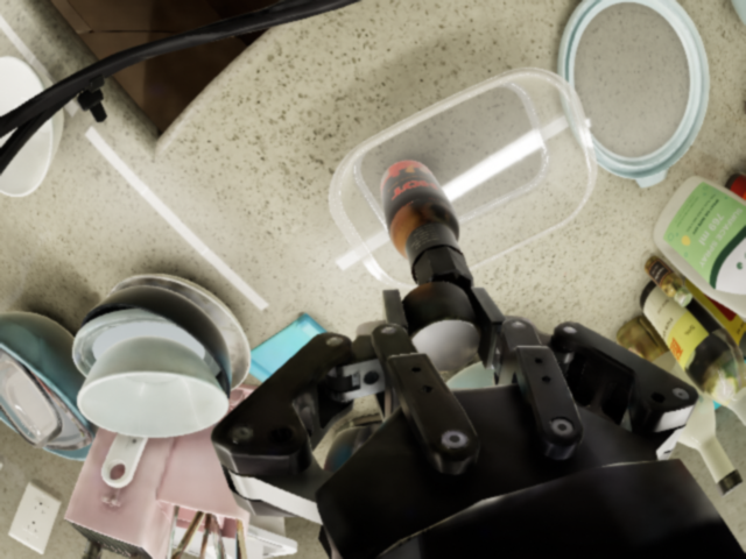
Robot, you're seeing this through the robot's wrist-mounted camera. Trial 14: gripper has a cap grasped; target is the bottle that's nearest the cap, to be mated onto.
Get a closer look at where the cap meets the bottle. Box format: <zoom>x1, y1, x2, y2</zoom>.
<zoom>340, 220, 500, 380</zoom>
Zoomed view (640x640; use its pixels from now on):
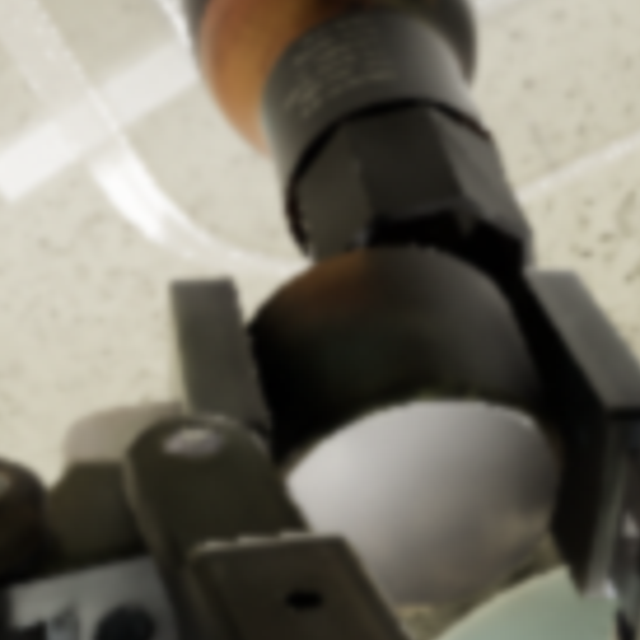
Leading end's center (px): [375, 363]
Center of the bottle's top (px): [432, 295]
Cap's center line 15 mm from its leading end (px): [398, 451]
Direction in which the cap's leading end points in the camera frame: [-0.04, -0.56, 0.83]
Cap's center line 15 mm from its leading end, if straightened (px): [399, 450]
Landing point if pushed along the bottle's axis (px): [361, 315]
